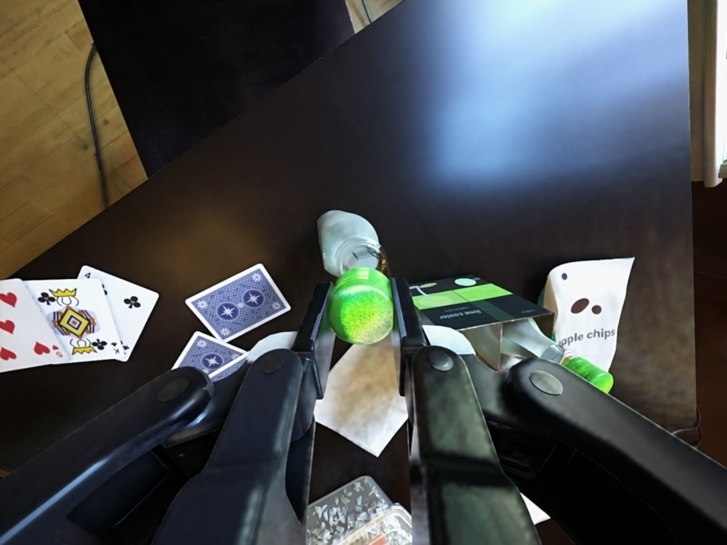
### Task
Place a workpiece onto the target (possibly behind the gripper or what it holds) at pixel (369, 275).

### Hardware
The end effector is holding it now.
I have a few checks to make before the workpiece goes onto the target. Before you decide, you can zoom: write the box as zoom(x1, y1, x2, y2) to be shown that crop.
zoom(310, 240, 420, 350)
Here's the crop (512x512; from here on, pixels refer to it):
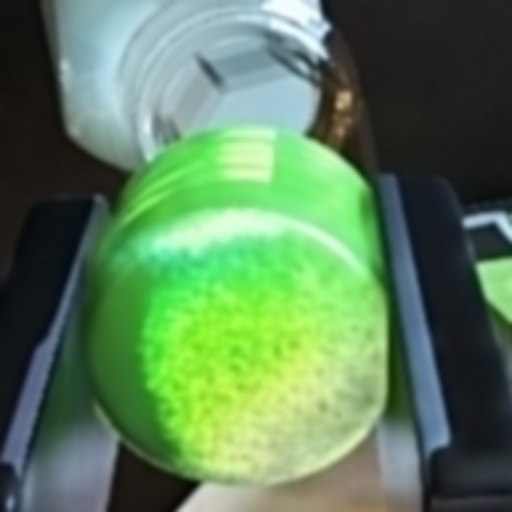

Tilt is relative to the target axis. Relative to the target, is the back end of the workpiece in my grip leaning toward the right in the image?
No

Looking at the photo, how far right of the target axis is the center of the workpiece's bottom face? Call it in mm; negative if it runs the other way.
-4.4

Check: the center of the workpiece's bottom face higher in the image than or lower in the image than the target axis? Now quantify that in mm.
6.6 mm lower

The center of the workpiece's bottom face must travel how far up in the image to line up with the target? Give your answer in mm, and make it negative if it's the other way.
6.6

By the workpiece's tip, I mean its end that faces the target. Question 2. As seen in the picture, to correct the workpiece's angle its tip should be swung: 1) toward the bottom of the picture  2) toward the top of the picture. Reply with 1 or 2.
1

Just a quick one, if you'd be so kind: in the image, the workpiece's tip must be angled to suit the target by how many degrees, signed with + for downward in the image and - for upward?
+4°
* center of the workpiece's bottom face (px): (247, 255)
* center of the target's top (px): (279, 163)
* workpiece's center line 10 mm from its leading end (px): (241, 309)
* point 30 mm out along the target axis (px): (380, 291)
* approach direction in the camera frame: [-0.21, -0.29, 0.94]
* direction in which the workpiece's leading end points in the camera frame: [0.05, -0.36, 0.93]
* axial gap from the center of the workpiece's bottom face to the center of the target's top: 6.3 mm
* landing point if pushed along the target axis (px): (234, 231)
